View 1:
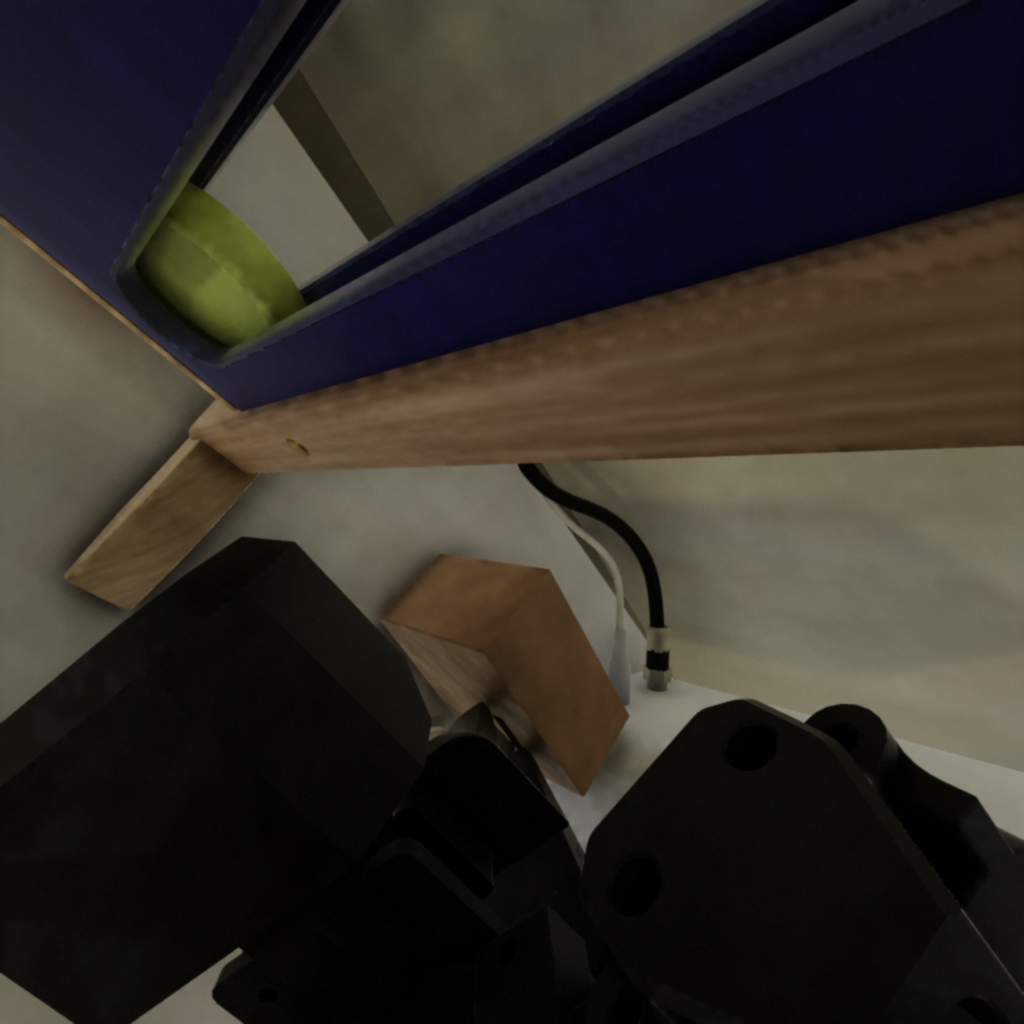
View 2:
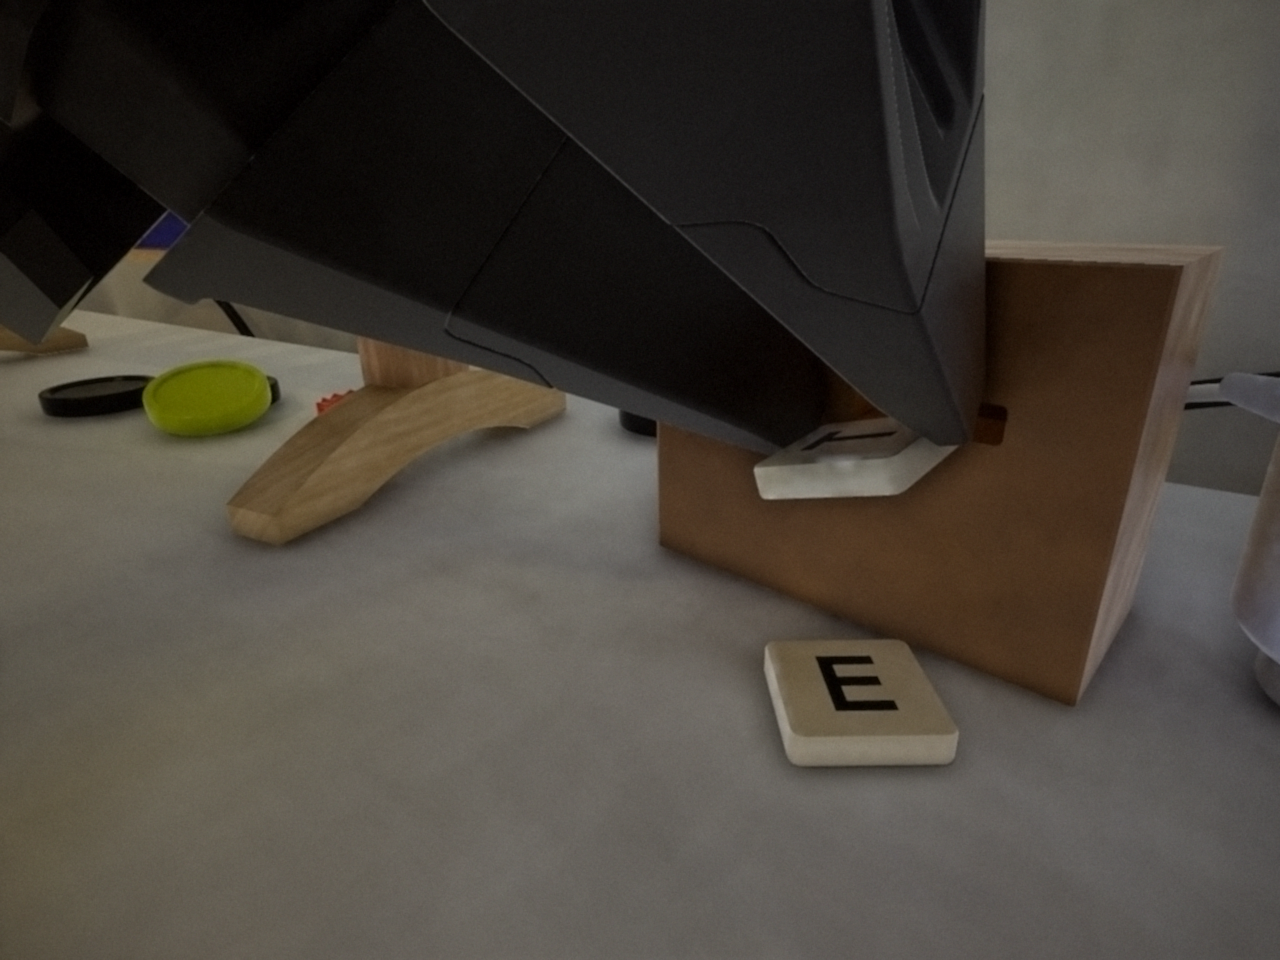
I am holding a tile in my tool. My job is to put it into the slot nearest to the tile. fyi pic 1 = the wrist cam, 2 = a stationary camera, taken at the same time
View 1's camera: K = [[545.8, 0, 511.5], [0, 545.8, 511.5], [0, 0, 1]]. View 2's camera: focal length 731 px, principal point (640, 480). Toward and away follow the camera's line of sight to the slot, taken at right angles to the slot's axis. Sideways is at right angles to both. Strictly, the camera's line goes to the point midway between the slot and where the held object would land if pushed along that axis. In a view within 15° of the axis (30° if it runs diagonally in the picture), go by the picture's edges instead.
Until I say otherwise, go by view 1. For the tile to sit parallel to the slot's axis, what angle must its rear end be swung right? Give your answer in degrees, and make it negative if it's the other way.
1.4
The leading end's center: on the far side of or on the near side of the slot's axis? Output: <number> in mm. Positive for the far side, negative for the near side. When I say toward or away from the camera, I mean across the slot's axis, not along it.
-0.6
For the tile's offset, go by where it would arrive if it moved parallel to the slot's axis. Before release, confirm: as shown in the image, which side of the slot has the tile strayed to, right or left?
Left
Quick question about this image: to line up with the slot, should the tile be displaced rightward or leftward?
It should be displaced rightward.
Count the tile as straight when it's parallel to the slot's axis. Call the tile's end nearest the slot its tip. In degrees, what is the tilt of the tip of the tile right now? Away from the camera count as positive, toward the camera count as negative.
-3.3°
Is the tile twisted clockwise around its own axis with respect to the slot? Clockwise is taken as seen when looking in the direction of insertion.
no
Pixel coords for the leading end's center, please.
(496, 727)
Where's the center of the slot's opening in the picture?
(509, 734)
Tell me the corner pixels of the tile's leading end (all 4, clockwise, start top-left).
(474, 707), (480, 709), (517, 748), (510, 745)
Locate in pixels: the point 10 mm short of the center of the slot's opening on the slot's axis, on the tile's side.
(492, 760)
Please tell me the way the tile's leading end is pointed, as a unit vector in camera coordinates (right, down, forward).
[0.60, -0.64, 0.48]
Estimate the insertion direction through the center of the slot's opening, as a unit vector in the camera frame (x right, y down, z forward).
[0.58, -0.62, 0.53]
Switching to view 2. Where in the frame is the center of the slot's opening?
(925, 412)
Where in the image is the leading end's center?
(890, 432)
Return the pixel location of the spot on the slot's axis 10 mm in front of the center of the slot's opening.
(890, 430)
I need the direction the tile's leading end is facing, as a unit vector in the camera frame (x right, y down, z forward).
[0.66, -0.34, 0.67]
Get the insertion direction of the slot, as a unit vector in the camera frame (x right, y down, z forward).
[0.68, -0.28, 0.68]
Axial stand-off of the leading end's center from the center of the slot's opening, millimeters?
1.2 mm
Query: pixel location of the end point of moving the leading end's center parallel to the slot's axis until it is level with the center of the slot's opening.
(894, 430)
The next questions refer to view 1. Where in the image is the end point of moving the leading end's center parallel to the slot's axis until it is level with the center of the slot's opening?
(498, 724)
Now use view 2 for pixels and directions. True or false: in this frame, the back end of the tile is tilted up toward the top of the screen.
False
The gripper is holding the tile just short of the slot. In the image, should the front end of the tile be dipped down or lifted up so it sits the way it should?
down
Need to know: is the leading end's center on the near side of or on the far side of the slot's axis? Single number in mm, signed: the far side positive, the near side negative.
5.0
